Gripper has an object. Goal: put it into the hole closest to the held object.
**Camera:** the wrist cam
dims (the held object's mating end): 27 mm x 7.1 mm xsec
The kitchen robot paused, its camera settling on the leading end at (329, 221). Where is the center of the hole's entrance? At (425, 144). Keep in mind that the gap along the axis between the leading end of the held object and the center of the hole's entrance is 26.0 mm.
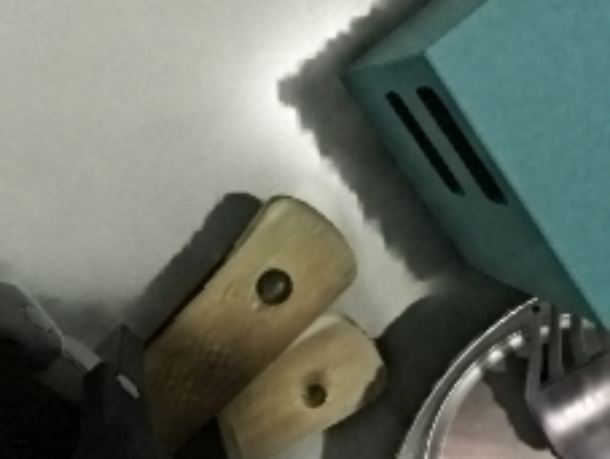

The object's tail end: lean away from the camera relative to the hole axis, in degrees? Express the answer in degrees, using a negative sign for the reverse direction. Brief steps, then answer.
If it were straight, the object would be seen about 83° from end-on
It's seen about 84° from end-on
Its tail end leans 84 - 83 = 1° further from the camera, so its leading end points nearer to the camera
=> 1
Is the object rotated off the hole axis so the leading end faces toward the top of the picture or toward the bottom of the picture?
Up
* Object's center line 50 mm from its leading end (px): (176, 377)
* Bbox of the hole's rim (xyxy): [385, 91, 464, 195]
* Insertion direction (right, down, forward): [0.78, -0.62, -0.09]
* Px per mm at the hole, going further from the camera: 1.5
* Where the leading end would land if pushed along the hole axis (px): (423, 148)
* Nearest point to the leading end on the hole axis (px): (329, 218)
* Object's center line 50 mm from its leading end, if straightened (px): (156, 355)
